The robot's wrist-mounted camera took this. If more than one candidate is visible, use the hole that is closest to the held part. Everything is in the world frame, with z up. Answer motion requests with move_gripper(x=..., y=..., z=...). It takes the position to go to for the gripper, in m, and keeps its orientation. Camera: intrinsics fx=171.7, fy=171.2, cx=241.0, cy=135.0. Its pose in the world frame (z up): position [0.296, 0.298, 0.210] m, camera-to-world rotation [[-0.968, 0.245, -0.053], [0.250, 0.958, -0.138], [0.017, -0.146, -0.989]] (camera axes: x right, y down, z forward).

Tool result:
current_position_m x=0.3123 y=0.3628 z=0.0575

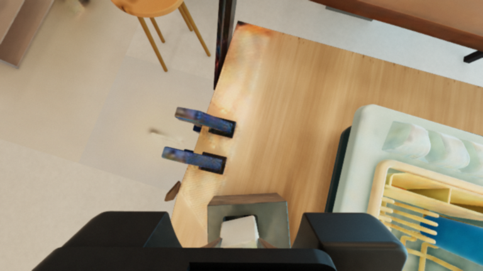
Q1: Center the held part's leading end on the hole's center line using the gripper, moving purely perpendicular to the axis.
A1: move_gripper(x=0.3123, y=0.3620, z=0.0575)
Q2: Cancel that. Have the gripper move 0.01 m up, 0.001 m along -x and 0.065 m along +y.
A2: move_gripper(x=0.3113, y=0.4278, z=0.0675)
